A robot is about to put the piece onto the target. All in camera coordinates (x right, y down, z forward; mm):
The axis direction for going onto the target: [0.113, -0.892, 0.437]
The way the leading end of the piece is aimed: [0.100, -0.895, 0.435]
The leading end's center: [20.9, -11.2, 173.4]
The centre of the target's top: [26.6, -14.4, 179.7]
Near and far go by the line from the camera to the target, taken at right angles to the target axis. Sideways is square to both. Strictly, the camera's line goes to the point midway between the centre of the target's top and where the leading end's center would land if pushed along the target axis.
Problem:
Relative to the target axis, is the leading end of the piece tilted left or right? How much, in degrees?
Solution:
1° left
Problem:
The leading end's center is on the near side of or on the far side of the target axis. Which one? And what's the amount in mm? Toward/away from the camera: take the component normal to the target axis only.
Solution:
4.7 mm to the near side
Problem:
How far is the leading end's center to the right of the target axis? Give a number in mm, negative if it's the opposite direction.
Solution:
-4.6
